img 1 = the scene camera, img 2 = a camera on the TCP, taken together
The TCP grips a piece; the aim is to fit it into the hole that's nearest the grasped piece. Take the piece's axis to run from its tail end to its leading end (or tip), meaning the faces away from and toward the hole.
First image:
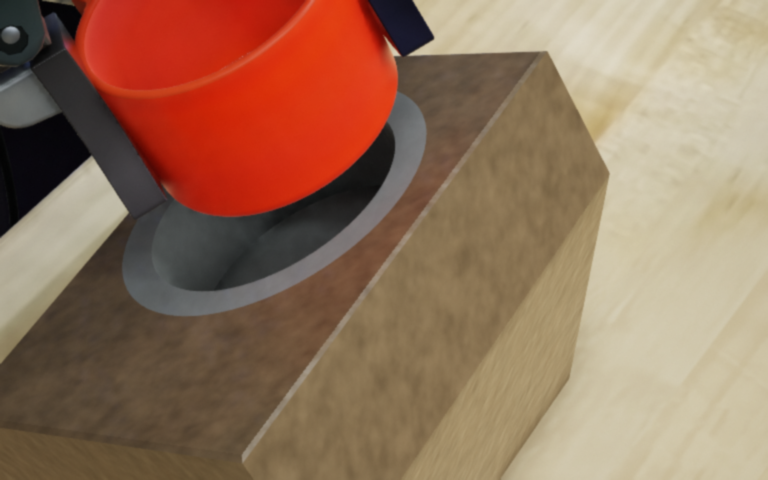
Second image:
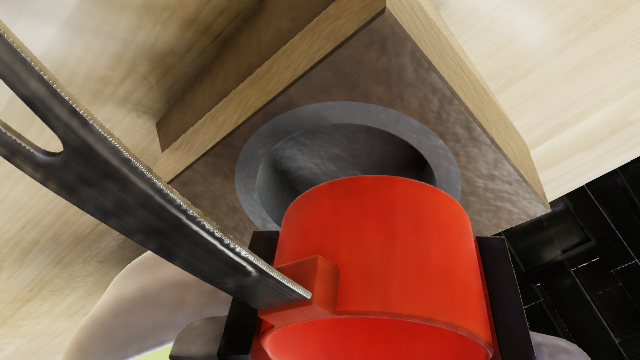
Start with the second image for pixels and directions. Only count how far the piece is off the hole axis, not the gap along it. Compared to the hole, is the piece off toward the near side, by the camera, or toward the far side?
Toward the near side, 1 mm.
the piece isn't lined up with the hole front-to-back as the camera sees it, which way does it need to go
back, away from the camera
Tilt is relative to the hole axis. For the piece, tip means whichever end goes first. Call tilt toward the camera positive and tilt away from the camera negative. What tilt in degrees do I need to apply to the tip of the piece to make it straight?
-9°
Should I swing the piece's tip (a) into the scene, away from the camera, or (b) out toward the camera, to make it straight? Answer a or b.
a
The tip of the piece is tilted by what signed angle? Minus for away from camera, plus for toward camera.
+9°
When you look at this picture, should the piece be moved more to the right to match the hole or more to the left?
left
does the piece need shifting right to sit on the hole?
no
